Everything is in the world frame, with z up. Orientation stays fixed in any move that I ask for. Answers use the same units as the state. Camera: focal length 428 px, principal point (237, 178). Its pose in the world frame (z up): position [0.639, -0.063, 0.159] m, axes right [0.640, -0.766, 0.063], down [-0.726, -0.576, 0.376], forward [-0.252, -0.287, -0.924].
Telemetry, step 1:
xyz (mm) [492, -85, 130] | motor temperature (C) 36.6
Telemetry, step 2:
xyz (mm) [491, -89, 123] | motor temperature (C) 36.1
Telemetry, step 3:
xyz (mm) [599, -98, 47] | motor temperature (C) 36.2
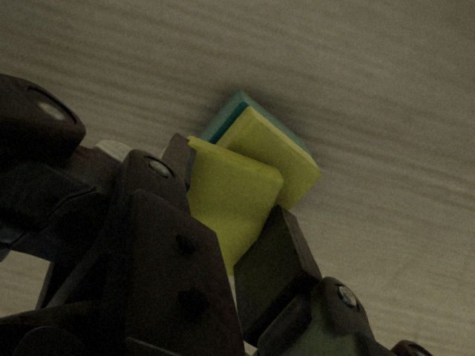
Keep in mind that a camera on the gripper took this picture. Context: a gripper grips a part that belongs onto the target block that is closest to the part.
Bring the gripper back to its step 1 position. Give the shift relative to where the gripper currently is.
[-107, 13, 83]
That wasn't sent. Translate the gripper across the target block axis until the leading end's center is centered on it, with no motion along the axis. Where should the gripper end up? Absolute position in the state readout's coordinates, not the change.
[609, -105, 47]
